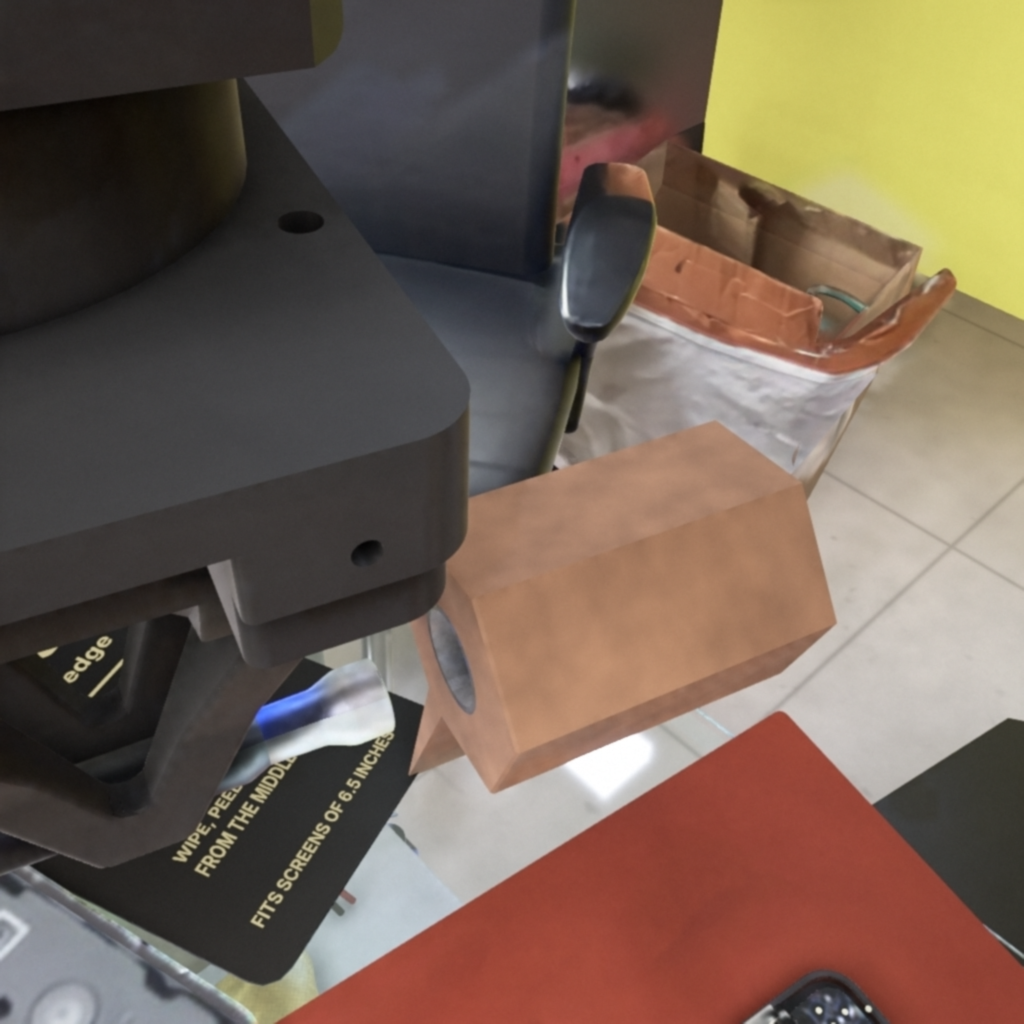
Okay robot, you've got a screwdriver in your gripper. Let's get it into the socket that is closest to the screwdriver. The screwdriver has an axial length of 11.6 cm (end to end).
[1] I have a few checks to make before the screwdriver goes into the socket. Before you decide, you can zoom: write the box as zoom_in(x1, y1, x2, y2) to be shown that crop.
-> zoom_in(210, 470, 590, 850)
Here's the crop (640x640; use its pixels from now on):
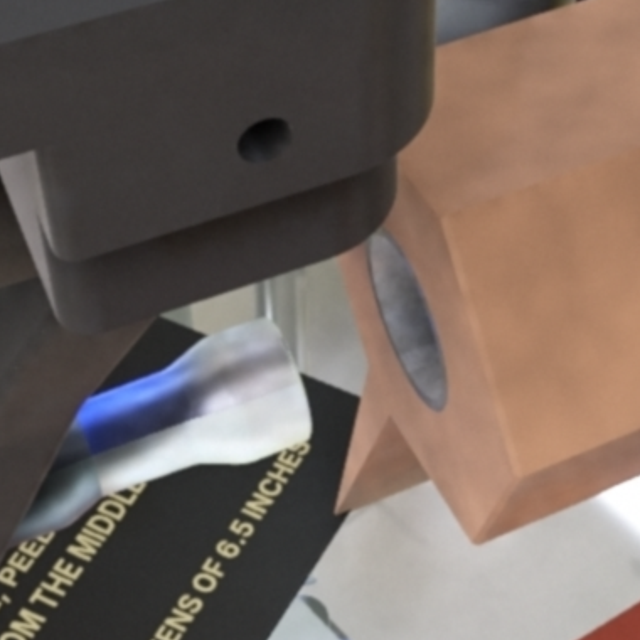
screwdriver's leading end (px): (288, 377)
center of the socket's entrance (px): (405, 316)
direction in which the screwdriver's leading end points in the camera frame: [0.89, -0.29, 0.34]
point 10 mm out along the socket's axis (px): (308, 352)
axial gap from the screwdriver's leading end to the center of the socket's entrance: 12 mm
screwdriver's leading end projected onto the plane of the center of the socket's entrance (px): (407, 332)
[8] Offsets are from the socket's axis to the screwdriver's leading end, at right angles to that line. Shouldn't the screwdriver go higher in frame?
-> Yes
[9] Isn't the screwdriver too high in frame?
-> No
